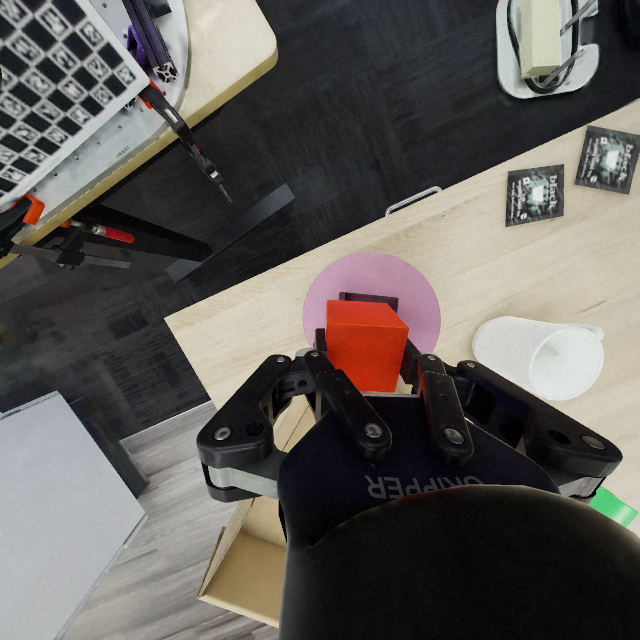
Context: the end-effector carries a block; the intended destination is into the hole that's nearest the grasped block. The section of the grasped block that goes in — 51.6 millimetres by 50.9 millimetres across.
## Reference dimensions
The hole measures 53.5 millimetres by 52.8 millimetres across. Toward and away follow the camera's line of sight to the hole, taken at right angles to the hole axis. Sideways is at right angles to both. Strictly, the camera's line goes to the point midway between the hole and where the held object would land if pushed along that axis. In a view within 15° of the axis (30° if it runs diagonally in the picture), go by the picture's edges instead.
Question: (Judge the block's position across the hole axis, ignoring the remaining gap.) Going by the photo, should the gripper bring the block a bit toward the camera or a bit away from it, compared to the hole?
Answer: A bit toward the camera, 5.5 mm.

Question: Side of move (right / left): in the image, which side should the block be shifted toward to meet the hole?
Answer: Right

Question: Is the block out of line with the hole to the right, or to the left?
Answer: left

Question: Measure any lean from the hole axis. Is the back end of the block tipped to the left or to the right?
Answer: right
